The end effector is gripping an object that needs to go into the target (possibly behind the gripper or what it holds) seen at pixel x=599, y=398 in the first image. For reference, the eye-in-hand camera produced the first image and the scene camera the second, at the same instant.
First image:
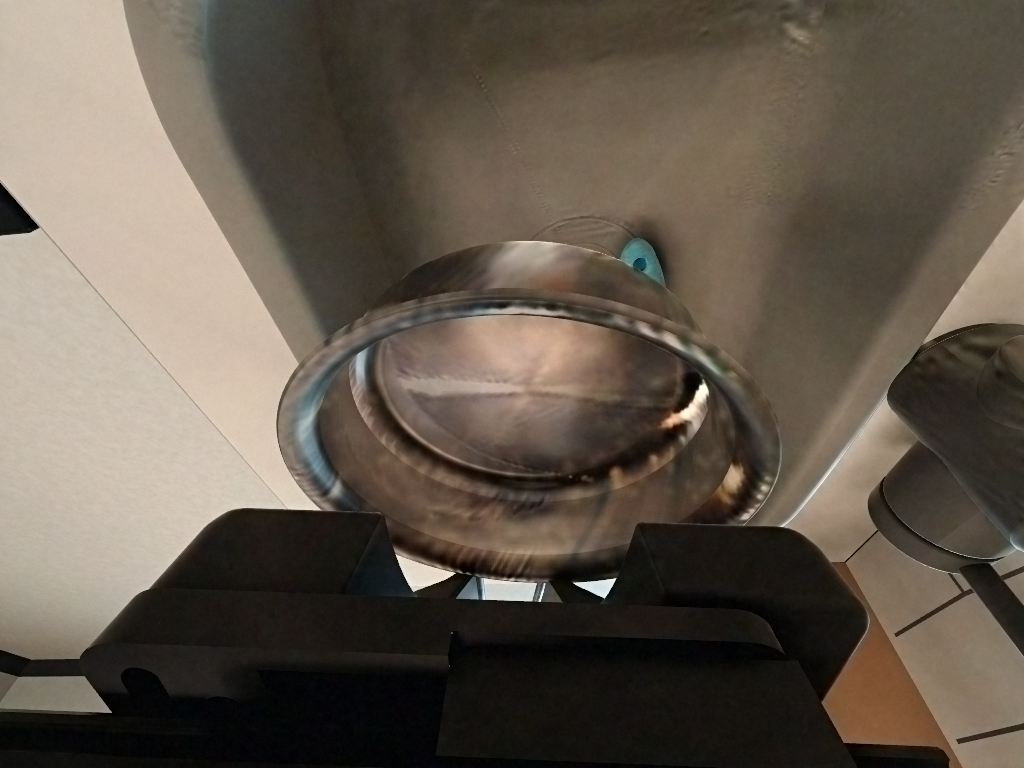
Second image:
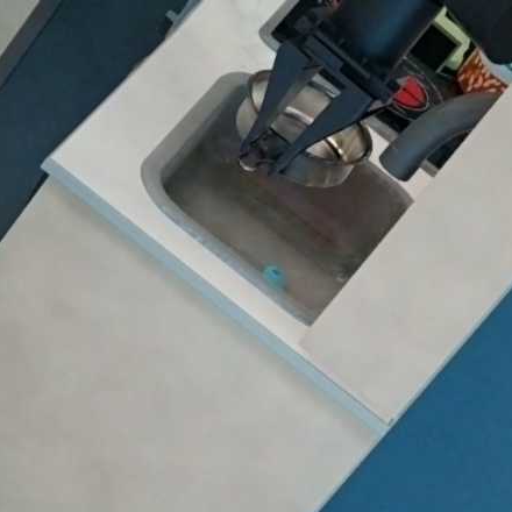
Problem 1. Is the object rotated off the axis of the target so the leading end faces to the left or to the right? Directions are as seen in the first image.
right
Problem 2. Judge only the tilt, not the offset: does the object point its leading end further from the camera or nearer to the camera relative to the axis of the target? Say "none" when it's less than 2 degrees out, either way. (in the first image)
none
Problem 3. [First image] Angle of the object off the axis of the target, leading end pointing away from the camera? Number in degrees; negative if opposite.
-0.9
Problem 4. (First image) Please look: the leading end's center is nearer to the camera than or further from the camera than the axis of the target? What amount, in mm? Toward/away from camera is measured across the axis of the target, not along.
23 mm nearer
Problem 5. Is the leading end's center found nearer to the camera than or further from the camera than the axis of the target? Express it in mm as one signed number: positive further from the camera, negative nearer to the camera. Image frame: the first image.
-23
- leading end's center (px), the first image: [526, 390]
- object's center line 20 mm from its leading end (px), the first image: [520, 453]
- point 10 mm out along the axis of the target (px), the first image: [604, 422]
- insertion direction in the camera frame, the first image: [0.01, -0.68, 0.73]
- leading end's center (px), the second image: [289, 149]
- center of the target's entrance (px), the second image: [292, 197]
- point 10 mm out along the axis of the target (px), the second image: [300, 186]
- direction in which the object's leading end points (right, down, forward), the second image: [-0.50, 0.71, 0.50]
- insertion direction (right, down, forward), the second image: [-0.57, 0.67, 0.48]
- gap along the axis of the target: 16 mm
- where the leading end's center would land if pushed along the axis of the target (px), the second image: [276, 165]
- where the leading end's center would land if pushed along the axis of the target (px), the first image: [525, 351]
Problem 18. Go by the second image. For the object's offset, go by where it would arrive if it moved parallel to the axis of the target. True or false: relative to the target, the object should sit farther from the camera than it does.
False
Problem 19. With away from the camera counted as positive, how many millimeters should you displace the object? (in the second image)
-21 mm
